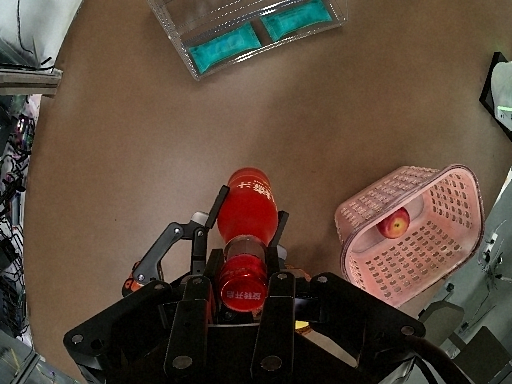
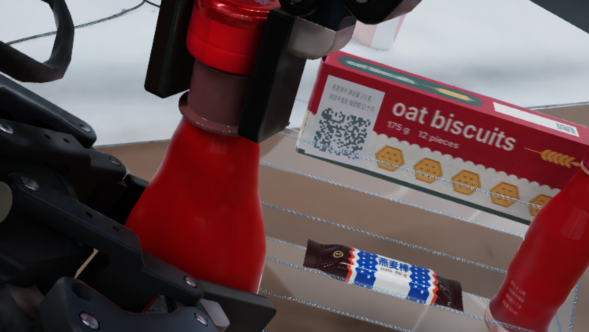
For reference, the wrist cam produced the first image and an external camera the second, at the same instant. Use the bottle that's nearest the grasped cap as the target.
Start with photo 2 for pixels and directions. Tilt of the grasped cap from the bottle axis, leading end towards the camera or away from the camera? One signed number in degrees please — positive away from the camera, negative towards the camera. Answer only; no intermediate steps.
0
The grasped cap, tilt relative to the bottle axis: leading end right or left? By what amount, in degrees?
0°
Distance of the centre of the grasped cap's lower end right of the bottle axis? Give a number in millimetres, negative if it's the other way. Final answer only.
-1
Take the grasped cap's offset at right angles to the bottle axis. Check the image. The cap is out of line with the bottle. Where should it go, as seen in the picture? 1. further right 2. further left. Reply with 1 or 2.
1
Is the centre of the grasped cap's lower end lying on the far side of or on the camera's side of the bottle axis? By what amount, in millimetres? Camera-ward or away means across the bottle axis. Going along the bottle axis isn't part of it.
1 mm to the camera's side
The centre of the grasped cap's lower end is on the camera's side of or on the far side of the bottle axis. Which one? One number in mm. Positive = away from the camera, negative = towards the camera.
-1
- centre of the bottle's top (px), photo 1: [245, 270]
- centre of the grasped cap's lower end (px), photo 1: [244, 274]
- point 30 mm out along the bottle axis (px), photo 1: [244, 303]
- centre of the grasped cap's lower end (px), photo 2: [231, 53]
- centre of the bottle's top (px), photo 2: [235, 59]
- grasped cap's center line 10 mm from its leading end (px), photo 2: [238, 22]
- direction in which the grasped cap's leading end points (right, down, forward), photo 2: [-0.24, 0.83, 0.51]
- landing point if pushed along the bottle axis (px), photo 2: [230, 59]
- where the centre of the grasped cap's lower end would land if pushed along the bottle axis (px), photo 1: [244, 272]
